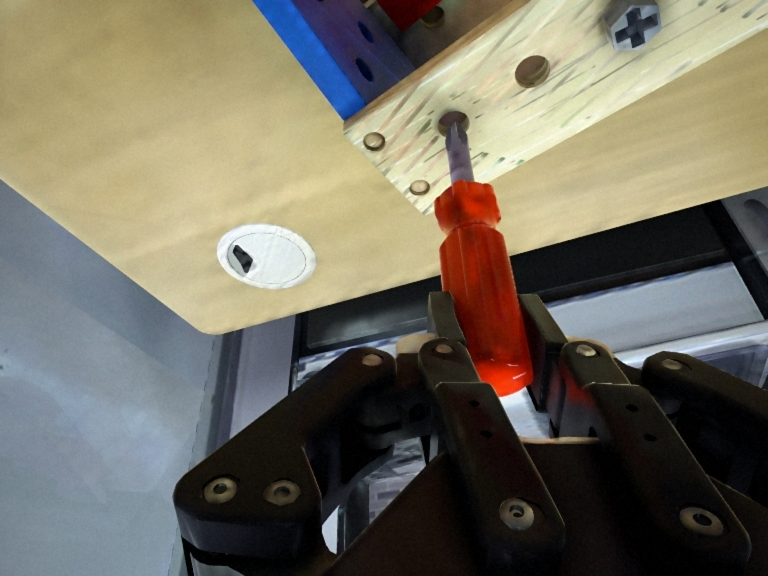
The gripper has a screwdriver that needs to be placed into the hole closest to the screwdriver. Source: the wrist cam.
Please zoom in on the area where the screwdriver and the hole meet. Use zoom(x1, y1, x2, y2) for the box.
zoom(410, 90, 520, 200)
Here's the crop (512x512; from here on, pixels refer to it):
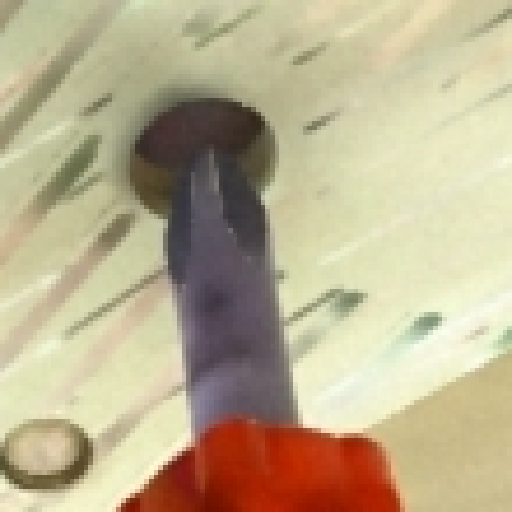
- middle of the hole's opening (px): [204, 163]
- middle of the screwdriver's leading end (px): [206, 164]
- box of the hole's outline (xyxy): [131, 99, 277, 224]
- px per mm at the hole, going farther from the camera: 8.4
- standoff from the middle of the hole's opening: 5.1 mm
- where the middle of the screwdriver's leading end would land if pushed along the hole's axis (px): [201, 134]
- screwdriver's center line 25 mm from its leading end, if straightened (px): [234, 326]

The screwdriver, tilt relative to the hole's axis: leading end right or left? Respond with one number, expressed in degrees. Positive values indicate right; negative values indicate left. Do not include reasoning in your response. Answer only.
+0.8

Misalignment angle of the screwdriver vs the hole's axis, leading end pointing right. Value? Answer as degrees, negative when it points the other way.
+0.8

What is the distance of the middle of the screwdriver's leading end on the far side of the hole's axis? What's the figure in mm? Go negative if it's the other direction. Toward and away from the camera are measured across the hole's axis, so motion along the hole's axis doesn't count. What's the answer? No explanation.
-3.5

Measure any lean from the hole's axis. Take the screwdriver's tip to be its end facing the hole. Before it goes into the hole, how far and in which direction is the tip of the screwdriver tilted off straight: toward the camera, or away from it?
2.8° away from the camera

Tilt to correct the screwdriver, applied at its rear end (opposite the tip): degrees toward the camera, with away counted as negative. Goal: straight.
-2.8°
